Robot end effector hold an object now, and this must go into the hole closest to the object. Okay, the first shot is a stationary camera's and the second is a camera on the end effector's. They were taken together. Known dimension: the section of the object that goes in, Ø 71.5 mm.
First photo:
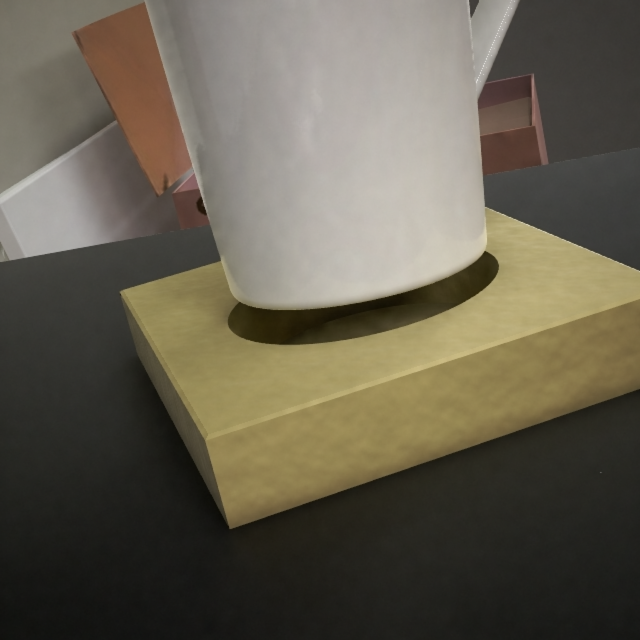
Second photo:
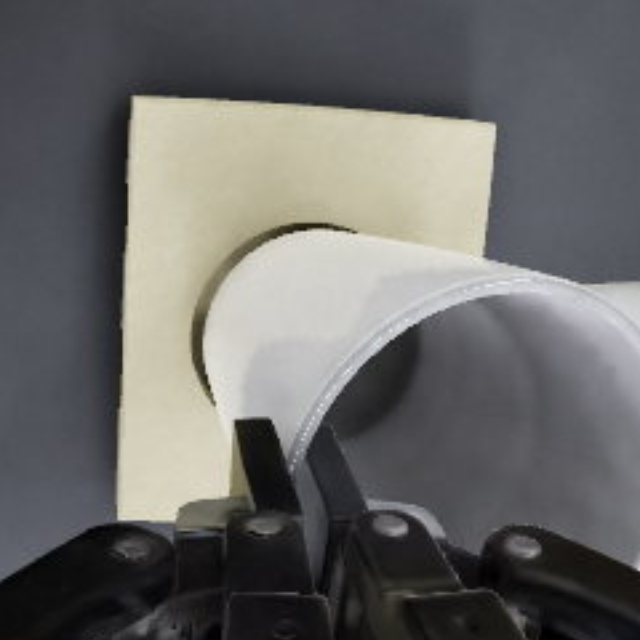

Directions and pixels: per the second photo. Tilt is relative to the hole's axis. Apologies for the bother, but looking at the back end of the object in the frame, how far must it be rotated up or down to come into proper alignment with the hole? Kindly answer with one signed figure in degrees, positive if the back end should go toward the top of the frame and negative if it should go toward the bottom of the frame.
-2°
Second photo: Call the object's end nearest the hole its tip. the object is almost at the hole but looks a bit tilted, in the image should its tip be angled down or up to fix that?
its tip should be angled up.
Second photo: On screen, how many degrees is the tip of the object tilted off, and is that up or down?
2°, down
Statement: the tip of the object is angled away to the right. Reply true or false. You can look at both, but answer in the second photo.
false
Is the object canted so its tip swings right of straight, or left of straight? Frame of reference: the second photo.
Left
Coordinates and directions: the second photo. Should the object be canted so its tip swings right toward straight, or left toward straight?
Right
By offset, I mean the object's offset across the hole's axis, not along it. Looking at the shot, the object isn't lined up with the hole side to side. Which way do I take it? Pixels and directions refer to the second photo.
Left
